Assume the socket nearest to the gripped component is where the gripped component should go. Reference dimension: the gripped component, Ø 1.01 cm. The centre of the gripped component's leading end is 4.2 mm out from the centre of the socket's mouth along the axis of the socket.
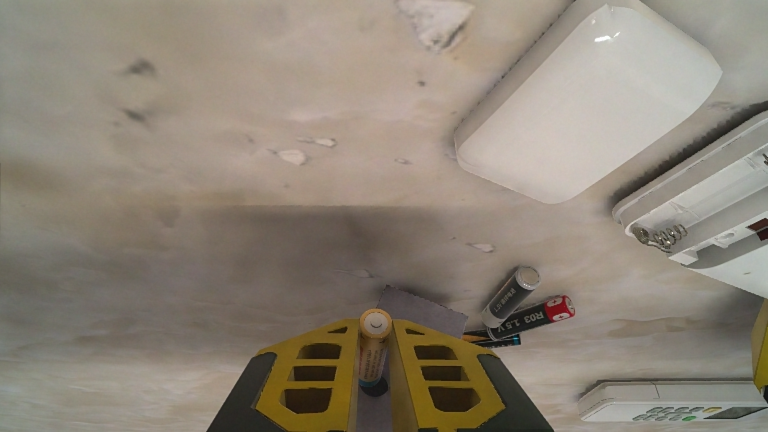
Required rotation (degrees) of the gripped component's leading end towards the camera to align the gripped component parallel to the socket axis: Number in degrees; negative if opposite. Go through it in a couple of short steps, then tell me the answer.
Leading end at [367, 374]
30 mm back along its center line: [373, 340]
If it were straight, that would be at [371, 345]
The difference has a component of 5.8 px away from the camera
At about 3.02 px/mm, that's 5.8 / 3.02 = 1.9 mm
Its rear end leans asin(1.9 / 30) = 4° that way, so its leading end points towards the camera
=> -4
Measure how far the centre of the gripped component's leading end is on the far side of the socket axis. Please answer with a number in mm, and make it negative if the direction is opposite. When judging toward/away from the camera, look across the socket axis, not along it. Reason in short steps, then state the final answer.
Leading end at [367, 374], socket at [374, 380]
Gap along the axis ≈ 4.2 mm
Pushed straight in, it lands at [366, 377]
Its miss has a component of 1.3 px away from the camera
Scale that way ≈ 2.68 px/mm
Offset = 1.3 / 2.68 = 0.5 mm
=> 0.5
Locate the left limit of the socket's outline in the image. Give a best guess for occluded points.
[359, 377]
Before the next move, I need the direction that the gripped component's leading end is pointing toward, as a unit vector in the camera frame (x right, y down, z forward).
[-0.09, 0.63, 0.77]
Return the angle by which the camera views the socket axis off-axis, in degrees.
16°
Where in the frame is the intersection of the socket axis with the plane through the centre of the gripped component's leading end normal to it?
[375, 377]
